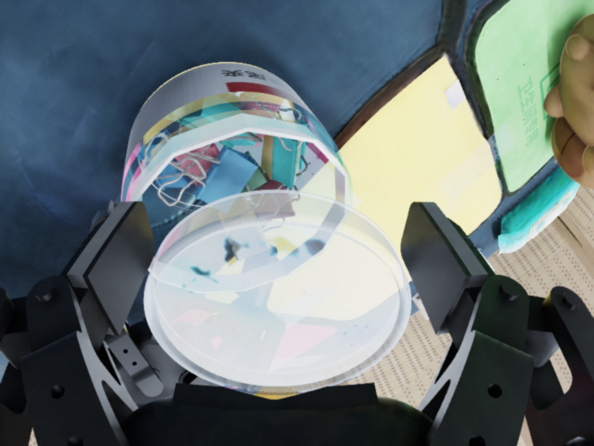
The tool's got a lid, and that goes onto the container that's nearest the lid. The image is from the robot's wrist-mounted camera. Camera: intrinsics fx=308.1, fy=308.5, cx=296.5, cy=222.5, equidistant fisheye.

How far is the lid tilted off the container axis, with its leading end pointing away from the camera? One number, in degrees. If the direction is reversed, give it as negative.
20
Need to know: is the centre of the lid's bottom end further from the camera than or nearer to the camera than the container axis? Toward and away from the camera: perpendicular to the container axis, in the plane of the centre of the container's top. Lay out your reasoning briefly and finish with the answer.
Leading end at (277, 307), container at (245, 231)
Gap along the axis ≈ 29.1 mm
Pushed straight on, it lands at (258, 251)
Its miss has a component of 23.8 px further from the camera
Scale that way ≈ 1.43 px/mm
Offset = 23.8 / 1.43 = 16.6 mm
Answer: Further
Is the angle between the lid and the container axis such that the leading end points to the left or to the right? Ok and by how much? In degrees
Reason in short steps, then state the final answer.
Leading end at (277, 307)
10 mm back along its center line: (277, 326)
If it were straight, that would be at (285, 329)
The difference has a component of 6.3 px to the left
At about 2.61 px/mm, that's 6.3 / 2.61 = 2.4 mm
Its back end leans asin(2.4 / 10) = 14° that way, so its leading end points to the right
Answer: Right, 14 degrees
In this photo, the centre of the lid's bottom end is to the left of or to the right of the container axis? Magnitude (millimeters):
Right, 2.7 mm
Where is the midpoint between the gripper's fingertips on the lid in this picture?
(277, 215)
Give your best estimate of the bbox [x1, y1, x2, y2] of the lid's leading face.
[151, 189, 403, 373]
